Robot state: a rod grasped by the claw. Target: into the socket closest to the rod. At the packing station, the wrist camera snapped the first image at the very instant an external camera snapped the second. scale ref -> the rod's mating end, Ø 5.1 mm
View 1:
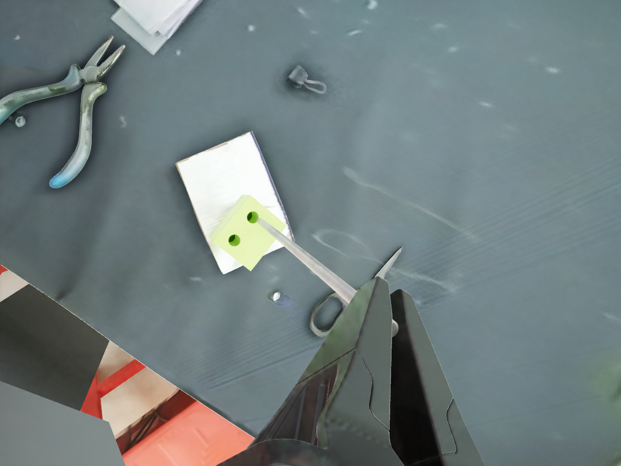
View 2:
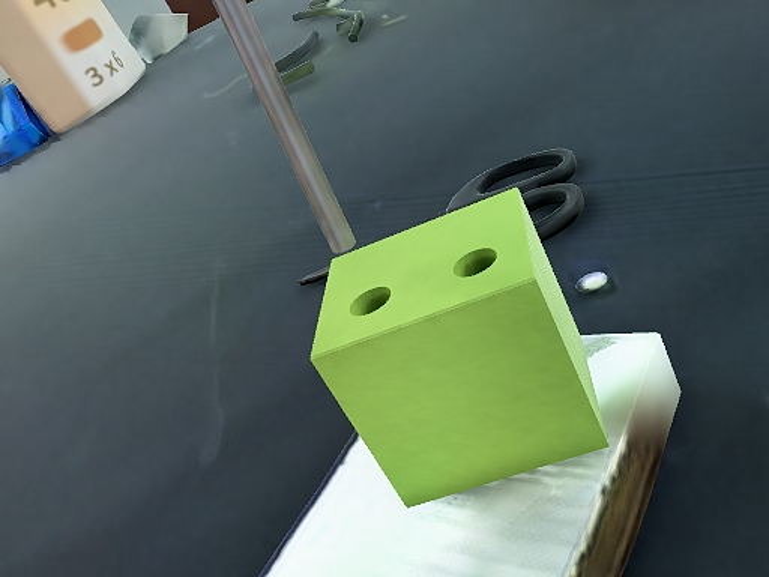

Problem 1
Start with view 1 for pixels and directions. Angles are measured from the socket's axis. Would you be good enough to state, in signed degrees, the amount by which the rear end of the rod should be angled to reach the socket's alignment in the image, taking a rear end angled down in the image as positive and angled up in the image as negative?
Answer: -4°
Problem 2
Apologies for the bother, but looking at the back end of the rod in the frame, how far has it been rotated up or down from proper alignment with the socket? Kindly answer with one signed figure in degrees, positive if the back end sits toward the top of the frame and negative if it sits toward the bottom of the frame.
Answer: -4°
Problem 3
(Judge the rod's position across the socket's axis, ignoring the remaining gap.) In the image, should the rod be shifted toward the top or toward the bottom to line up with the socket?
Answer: Toward the top
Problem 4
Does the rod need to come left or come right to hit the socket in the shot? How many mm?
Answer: Left, 3.3 mm
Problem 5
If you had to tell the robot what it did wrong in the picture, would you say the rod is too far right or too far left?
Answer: I'd say it's too far right.
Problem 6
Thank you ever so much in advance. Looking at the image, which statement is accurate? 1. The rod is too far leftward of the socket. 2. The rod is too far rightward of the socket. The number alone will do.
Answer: 2
